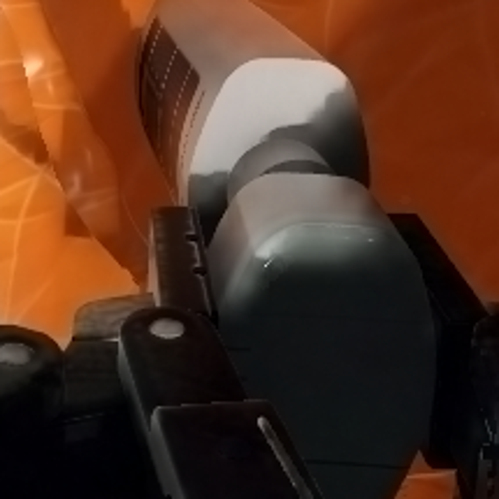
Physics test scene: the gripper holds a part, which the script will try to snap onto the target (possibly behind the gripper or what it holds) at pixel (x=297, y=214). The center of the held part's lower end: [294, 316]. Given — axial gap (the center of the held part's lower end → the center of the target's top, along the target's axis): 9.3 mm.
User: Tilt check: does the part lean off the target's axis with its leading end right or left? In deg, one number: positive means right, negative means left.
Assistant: 4

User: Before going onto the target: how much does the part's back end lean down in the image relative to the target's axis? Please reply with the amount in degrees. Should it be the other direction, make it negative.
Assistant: 2

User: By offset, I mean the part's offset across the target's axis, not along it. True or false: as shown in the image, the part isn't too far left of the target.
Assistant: False

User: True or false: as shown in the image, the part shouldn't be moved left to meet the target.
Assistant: True

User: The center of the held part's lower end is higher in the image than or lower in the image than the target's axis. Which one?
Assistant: Lower

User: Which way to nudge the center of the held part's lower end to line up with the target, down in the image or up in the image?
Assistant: Up
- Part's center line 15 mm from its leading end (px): [313, 368]
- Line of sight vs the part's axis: 29°
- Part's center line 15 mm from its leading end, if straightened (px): [322, 365]
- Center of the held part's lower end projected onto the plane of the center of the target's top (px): [279, 290]
